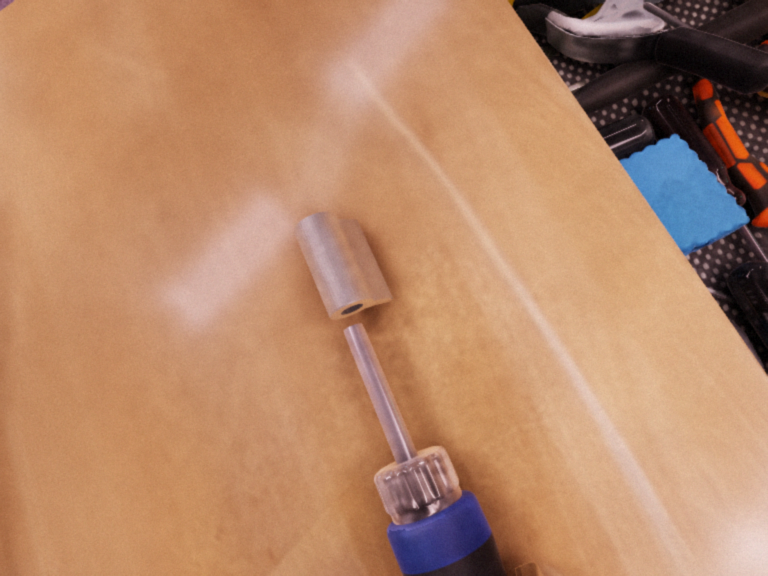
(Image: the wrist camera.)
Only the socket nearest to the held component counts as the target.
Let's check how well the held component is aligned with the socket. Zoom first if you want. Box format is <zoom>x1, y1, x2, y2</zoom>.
<zoom>250, 280, 380, 410</zoom>
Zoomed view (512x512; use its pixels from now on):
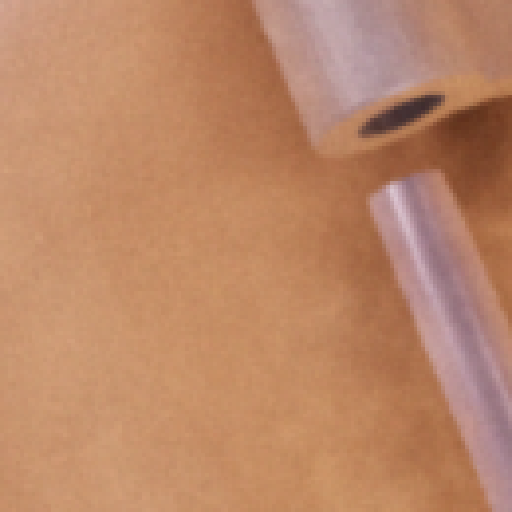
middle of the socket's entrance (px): x=401, y=115
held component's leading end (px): x=404, y=186
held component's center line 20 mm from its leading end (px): x=485, y=379
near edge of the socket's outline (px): x=397, y=104
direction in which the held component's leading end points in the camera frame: [-0.40, -0.88, 0.25]
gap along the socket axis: 7 mm
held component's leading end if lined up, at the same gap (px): x=428, y=175
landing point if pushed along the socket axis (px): x=379, y=126
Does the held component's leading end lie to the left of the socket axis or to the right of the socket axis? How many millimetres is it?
left, 2 mm
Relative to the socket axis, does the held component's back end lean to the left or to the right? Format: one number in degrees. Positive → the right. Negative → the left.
0
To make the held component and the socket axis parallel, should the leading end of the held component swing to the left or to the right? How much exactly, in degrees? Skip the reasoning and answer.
0°
